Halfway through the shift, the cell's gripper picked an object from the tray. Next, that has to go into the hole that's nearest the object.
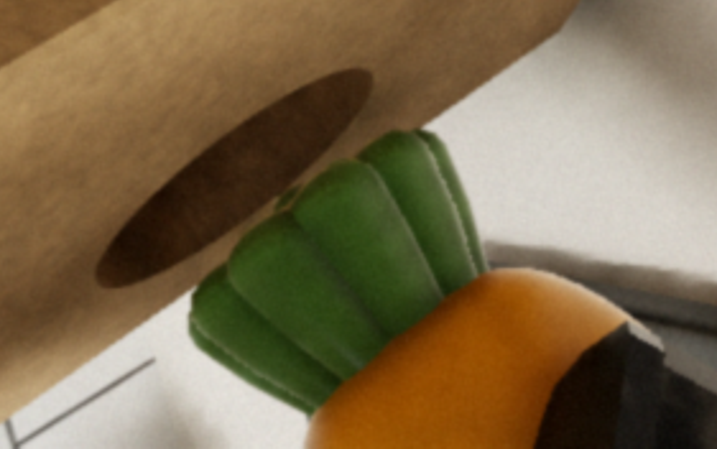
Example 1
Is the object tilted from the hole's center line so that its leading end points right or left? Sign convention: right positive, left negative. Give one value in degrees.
-0.7
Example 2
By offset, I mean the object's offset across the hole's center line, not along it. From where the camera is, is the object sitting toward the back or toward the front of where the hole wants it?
back
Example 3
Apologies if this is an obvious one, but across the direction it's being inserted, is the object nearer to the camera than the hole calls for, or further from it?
further
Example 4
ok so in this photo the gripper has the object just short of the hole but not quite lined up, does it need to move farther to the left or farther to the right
farther to the left
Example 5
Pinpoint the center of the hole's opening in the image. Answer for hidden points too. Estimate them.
(239, 180)
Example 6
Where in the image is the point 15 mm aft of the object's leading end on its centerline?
(378, 316)
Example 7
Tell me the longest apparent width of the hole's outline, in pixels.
344
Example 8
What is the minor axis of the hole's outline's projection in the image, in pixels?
81
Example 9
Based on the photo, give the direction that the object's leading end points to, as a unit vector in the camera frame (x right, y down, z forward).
[-0.62, -0.74, 0.26]
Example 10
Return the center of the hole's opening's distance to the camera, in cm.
12.8 cm
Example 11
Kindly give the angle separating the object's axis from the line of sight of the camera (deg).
78.9
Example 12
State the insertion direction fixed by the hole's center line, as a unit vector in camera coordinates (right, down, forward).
[-0.61, -0.75, 0.27]
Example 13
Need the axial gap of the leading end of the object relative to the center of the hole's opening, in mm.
2.7
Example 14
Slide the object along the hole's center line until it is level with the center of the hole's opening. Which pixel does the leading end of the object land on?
(267, 176)
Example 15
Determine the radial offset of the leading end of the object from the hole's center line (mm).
6.6
